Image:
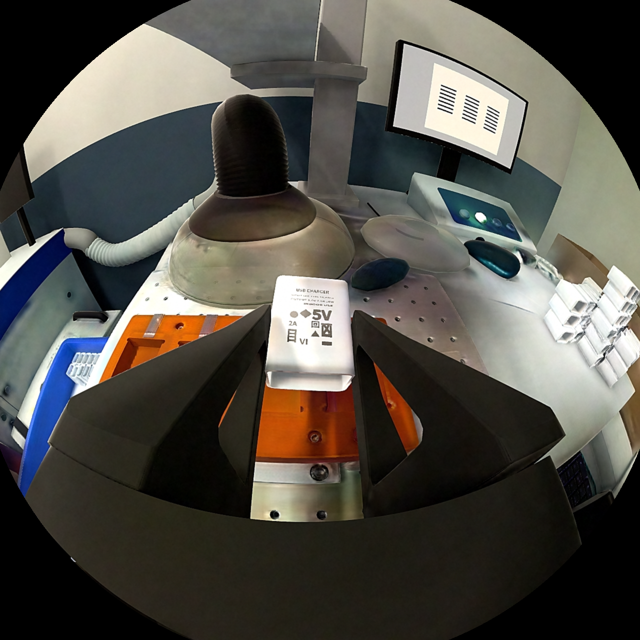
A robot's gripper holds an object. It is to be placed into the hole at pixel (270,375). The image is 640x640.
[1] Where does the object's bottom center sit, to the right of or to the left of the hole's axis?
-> right

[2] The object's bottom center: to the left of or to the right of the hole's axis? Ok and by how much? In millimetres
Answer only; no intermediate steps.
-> right, 20.6 mm

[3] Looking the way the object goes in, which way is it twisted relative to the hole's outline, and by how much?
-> Clockwise, 2°

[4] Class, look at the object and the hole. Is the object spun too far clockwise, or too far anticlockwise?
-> clockwise

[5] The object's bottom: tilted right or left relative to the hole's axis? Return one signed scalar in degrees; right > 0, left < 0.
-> -1

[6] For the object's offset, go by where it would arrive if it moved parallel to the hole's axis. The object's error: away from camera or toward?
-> Toward the camera.

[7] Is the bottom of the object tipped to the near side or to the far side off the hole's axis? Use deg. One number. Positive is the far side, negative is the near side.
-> +12

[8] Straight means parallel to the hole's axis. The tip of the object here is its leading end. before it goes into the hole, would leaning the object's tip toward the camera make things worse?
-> no
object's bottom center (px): [307, 343]
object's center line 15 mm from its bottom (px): [310, 328]
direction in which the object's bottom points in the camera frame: [-0.12, 0.53, 0.84]
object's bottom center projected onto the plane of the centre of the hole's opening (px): [305, 378]
